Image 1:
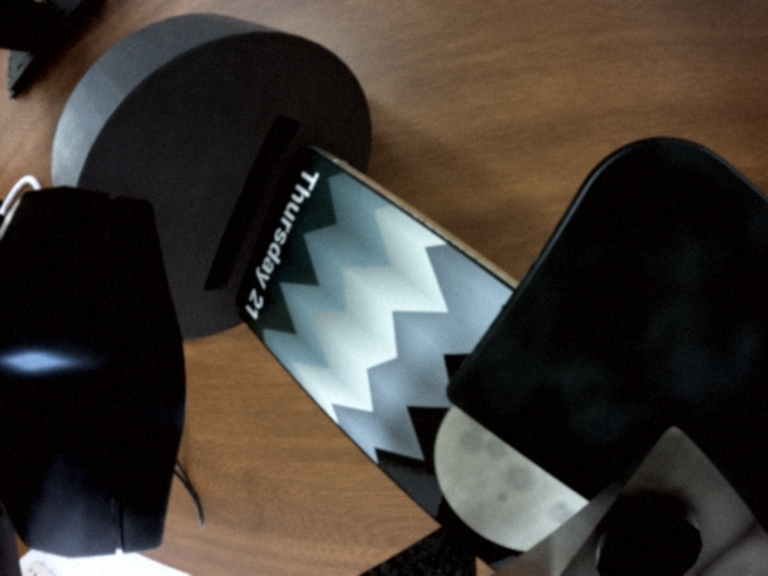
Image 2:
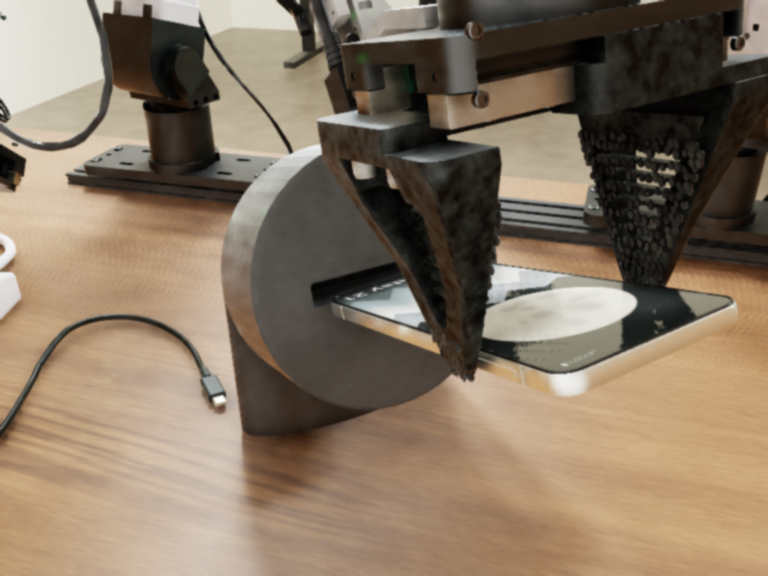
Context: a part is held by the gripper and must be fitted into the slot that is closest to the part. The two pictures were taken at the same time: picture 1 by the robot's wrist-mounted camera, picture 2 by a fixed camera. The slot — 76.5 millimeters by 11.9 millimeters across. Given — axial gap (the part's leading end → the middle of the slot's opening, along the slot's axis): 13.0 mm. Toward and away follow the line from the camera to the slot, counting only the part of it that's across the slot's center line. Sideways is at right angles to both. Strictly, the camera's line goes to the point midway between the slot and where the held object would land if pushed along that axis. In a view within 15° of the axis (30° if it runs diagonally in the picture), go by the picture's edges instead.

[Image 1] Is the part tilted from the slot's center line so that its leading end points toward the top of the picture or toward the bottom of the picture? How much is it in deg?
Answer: 0°
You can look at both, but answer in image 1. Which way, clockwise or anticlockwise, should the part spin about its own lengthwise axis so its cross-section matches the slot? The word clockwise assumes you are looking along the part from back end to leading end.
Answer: clockwise
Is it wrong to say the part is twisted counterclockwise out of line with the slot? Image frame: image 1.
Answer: No
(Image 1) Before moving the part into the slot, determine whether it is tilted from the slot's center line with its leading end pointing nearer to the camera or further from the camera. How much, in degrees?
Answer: further, 1°
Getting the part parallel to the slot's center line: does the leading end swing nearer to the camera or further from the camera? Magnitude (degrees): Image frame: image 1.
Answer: nearer, 1°
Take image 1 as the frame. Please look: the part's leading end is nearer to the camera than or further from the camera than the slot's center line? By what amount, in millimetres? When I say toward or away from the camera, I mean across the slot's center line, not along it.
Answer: further, 2.2 mm
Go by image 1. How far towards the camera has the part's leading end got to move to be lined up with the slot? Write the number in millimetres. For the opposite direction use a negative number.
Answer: 2.2
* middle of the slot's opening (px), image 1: (246, 209)
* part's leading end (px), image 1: (267, 229)
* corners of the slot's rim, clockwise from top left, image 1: (278, 114), (301, 122), (225, 289), (202, 290)
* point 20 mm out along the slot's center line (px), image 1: (275, 237)
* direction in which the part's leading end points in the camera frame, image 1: [-0.70, -0.59, 0.40]
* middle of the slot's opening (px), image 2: (383, 276)
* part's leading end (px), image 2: (394, 284)
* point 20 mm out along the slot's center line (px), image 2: (402, 281)
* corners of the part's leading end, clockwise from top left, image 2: (331, 297), (450, 258), (453, 272), (335, 312)
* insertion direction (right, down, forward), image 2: [-0.44, -0.13, 0.89]
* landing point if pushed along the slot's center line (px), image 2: (382, 281)
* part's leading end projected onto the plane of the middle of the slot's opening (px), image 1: (249, 212)
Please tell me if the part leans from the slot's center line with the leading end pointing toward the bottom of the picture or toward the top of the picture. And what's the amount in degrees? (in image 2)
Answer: down, 1°
